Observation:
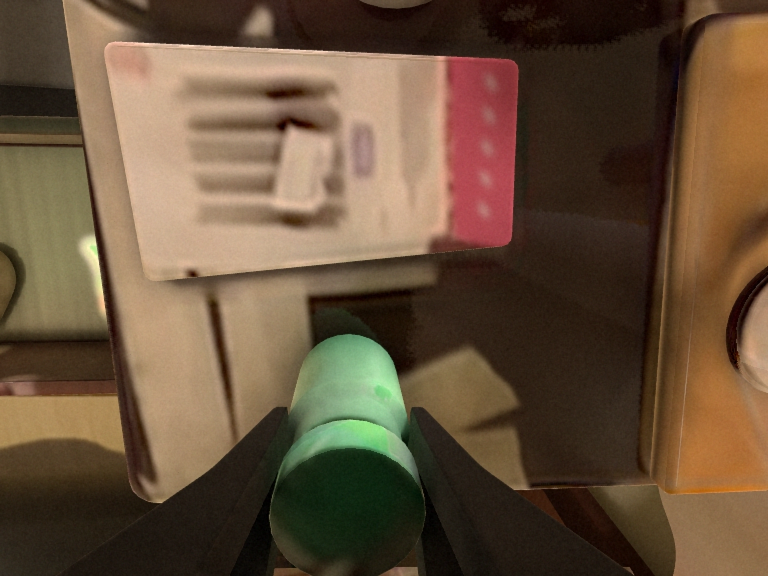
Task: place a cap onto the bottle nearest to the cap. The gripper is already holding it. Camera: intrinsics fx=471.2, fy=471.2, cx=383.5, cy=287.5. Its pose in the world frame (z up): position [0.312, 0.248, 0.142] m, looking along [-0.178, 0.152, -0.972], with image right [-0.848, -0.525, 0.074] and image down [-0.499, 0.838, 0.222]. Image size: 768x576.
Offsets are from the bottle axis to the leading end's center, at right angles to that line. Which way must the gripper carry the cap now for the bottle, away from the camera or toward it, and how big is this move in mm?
Toward the camera, 2 mm.
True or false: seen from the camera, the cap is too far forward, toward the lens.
False
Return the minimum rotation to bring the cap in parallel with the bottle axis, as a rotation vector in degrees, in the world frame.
[0, 0, 0]
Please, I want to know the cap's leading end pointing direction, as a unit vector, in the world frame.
[-0.01, 0.00, -1.00]
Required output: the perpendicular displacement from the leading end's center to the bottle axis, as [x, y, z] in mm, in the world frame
[1.2, -1.7, 0.0]
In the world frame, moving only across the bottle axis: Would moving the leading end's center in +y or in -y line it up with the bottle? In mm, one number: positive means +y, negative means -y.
-2
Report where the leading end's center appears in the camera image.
(348, 482)
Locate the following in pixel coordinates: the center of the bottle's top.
(347, 468)
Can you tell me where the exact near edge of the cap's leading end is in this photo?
(348, 418)
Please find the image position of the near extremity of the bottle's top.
(347, 414)
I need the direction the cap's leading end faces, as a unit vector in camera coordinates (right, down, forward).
[-0.07, -0.22, 0.97]
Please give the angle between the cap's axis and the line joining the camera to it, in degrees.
34.9°
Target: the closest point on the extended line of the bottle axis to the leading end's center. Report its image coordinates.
(347, 473)
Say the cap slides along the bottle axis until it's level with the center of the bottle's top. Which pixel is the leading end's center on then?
(348, 476)
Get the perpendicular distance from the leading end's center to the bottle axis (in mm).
2 mm
